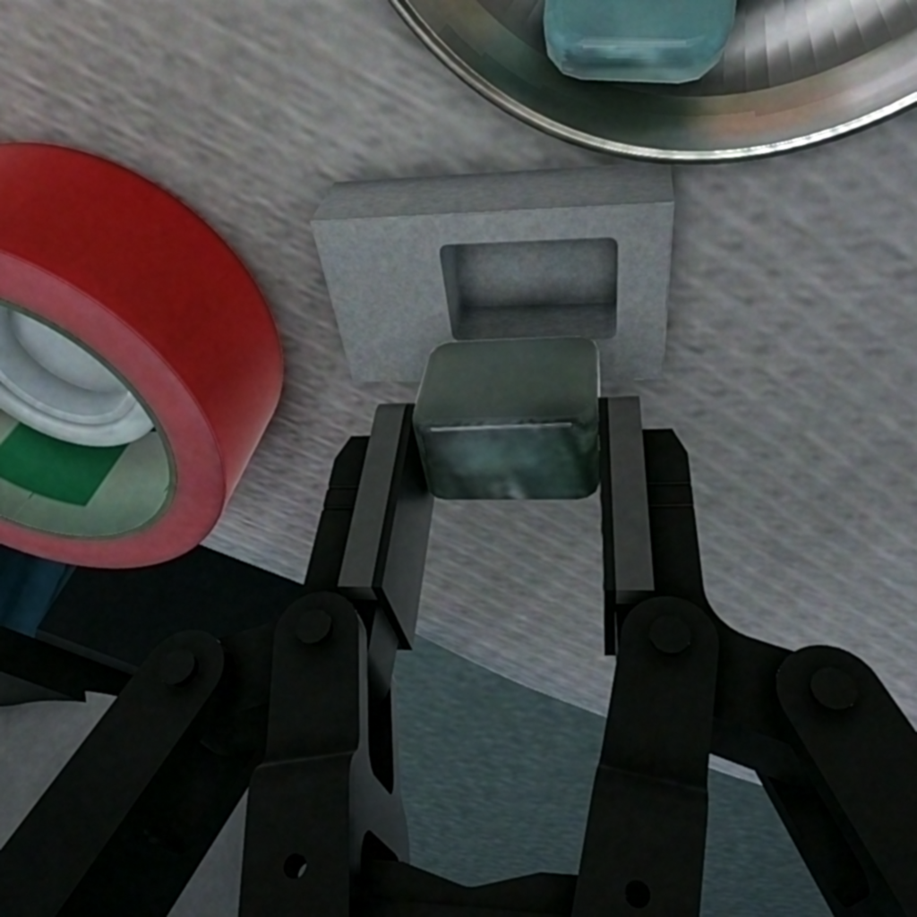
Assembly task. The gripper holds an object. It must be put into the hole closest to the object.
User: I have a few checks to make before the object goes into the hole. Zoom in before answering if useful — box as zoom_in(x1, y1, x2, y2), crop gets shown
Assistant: zoom_in(360, 210, 700, 550)
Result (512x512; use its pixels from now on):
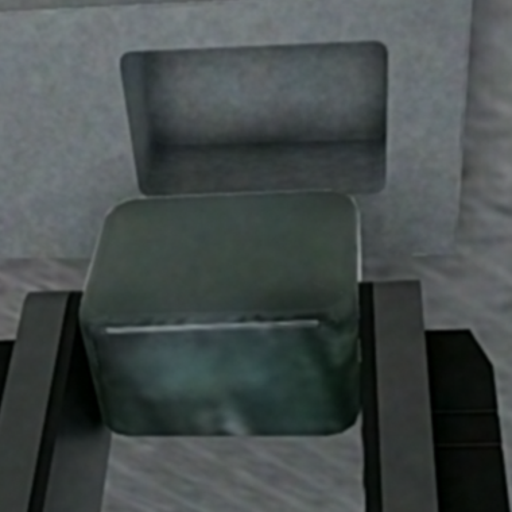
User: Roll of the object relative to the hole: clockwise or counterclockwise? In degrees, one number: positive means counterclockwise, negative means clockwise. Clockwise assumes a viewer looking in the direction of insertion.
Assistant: +1
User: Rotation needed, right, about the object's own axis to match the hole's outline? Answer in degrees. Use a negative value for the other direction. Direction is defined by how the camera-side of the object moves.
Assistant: +1
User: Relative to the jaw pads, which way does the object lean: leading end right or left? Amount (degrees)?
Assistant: 1 deg right
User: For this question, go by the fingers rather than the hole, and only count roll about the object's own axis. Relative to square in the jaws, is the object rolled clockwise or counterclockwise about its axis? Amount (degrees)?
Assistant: 1 deg counterclockwise
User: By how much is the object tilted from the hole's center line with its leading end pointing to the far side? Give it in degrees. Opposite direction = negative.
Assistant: 0
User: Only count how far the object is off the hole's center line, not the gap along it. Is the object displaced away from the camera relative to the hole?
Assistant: Yes
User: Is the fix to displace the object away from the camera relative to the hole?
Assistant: No
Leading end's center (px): (237, 249)
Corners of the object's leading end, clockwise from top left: (115, 193), (350, 182), (354, 303), (137, 308)
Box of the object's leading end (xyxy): [115, 182, 354, 308]
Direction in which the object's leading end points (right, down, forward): [0.14, -0.67, 0.73]
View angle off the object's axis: 37 deg
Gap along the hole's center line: 27 mm
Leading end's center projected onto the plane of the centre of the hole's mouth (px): (255, 138)
